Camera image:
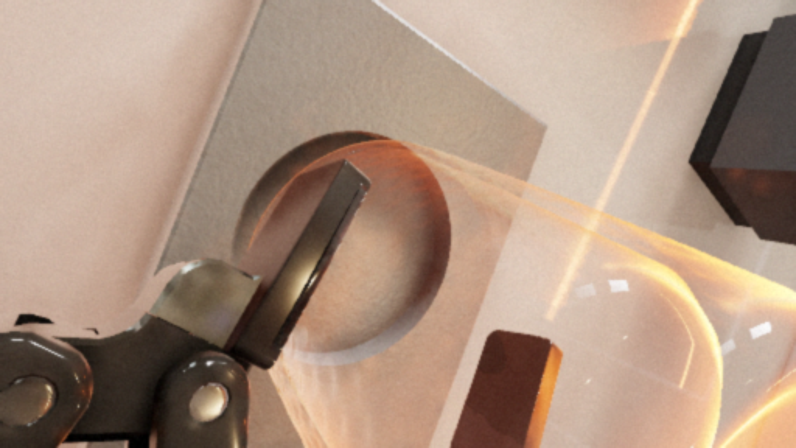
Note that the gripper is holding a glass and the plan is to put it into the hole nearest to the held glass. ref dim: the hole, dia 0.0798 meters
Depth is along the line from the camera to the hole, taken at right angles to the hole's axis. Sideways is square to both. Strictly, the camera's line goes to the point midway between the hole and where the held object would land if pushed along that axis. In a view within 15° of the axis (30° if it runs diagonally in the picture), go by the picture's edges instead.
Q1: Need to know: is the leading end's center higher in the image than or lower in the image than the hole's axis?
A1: lower

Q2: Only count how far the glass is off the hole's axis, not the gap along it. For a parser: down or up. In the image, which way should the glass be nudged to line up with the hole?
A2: up

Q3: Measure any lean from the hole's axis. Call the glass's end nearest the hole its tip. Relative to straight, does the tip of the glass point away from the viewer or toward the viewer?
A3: away

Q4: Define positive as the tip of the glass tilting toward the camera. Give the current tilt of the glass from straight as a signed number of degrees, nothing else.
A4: -1.7

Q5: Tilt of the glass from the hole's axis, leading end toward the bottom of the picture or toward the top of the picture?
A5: up

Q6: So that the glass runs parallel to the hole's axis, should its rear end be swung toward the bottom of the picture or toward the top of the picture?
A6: up
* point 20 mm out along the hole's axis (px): [385, 267]
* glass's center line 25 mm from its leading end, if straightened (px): [429, 299]
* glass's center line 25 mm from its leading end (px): [421, 309]
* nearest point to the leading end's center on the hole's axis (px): [385, 267]
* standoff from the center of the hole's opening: 20.2 mm
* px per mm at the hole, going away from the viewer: 2.6
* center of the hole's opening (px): [356, 252]
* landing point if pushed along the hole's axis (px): [352, 257]
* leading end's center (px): [380, 273]
